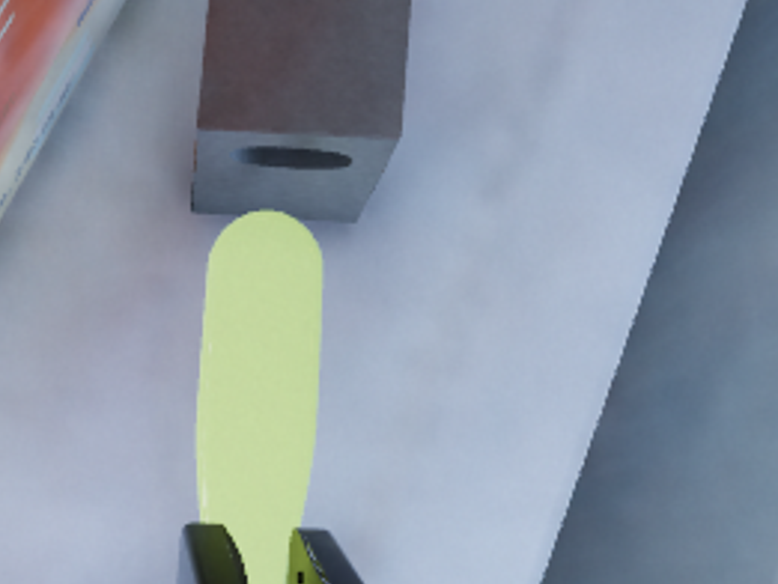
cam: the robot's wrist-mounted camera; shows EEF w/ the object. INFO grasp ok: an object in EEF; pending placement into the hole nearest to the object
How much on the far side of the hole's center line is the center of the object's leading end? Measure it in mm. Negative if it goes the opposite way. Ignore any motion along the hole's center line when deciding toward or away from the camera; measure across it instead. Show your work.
Leading end at (269,211), hole at (290,158)
Gap along the axis ≈ 10.0 mm
Pushed straight in, it lands at (273,162)
Its miss has a component of 4.0 px away from the camera
Scale that way ≈ 2.37 px/mm
Offset = 4.0 / 2.37 = 1.7 mm
Answer: 1.7
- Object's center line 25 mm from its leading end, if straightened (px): (258,338)
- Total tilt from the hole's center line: 0°
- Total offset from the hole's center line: 3.6 mm
